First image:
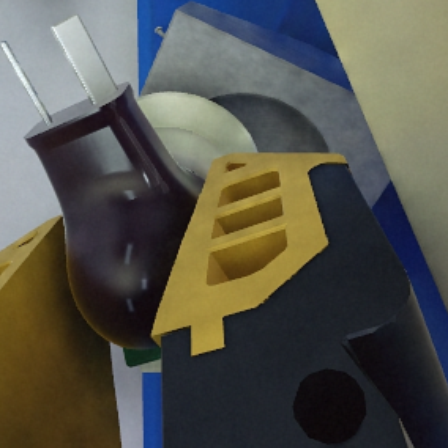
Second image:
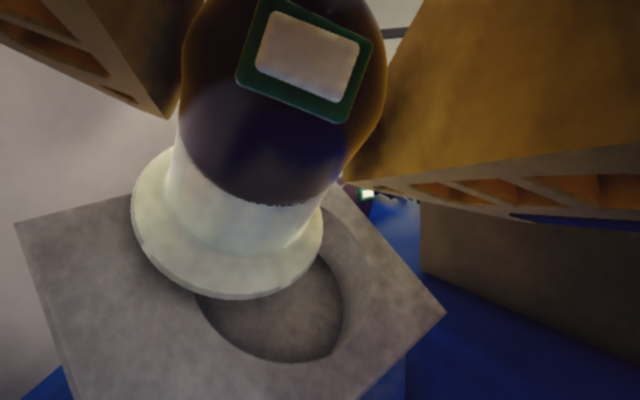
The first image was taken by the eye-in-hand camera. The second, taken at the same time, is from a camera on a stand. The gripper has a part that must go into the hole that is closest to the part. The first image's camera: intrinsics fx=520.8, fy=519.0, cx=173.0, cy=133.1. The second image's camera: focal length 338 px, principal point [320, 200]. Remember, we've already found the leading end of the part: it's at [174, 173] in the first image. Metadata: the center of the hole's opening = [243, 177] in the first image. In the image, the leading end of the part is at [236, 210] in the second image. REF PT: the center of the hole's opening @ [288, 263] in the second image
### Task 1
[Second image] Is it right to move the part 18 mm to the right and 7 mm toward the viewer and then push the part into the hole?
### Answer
Not yet. Swing the part's tail end 4.1° to the left and 3.8° away from the viewer, pivoting on its leading end. Then make that move, and slide it straight in.

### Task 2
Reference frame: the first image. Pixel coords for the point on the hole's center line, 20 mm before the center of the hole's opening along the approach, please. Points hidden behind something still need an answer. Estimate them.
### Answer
[237, 209]

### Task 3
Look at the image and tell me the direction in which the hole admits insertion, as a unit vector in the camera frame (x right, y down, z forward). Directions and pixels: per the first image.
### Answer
[0.20, -0.33, 0.92]

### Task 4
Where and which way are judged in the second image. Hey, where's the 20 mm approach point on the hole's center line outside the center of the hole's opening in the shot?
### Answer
[312, 220]

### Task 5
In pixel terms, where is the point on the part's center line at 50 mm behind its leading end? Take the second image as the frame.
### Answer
[303, 43]

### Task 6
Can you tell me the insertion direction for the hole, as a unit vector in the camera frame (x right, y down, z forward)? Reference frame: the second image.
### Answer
[-0.34, 0.62, 0.70]

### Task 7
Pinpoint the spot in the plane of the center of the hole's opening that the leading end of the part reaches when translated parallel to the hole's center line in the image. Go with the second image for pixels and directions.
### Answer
[233, 220]

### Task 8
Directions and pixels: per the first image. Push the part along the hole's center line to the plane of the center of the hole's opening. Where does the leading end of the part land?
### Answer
[177, 166]
